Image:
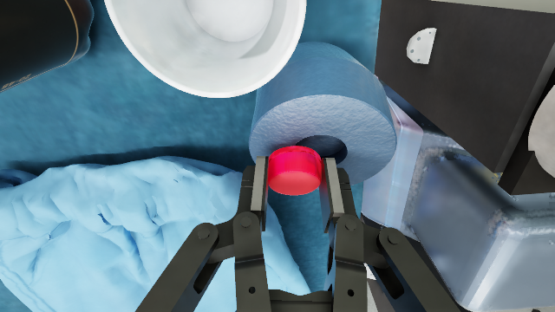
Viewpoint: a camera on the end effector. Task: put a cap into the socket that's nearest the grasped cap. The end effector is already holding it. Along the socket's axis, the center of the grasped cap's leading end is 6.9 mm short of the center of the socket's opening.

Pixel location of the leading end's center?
(294, 160)

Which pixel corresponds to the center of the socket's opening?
(319, 152)

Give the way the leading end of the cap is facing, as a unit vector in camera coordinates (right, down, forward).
[0.03, -0.83, 0.56]

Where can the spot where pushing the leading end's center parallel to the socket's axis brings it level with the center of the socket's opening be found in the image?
(295, 152)

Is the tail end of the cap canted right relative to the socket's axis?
yes

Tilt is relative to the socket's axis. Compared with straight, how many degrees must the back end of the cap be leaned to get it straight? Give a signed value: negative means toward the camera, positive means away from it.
-5°

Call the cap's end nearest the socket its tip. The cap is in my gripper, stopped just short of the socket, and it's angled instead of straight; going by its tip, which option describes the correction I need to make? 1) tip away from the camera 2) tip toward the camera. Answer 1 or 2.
1
